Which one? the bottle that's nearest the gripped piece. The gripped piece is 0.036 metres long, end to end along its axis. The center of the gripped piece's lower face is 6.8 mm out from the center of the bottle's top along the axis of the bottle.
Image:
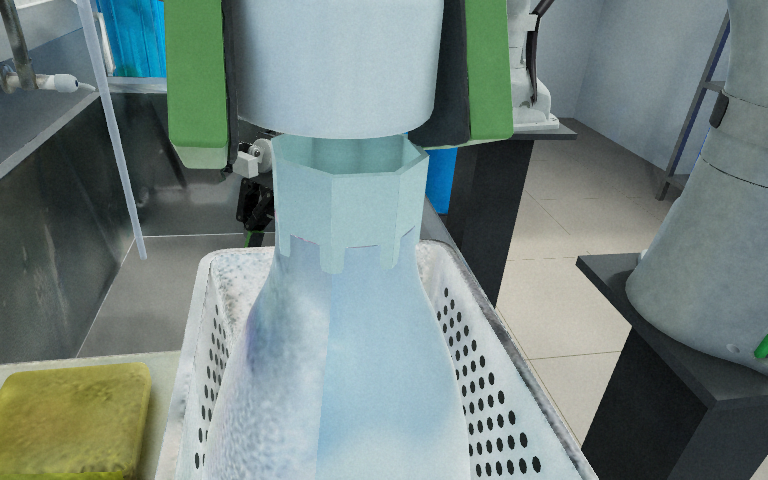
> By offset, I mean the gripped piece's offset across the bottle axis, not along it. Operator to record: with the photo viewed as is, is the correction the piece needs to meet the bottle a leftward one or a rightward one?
Rightward
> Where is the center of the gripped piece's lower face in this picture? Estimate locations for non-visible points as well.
(332, 109)
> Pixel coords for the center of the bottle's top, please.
(349, 146)
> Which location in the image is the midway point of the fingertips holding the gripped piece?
(341, 155)
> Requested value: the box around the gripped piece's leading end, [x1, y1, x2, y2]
[229, 85, 430, 143]
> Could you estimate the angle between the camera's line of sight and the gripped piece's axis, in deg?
74 degrees
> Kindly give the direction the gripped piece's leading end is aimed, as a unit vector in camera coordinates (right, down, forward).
[-0.07, 0.86, 0.51]
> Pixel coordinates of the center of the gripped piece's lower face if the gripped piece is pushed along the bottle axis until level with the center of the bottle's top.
(332, 146)
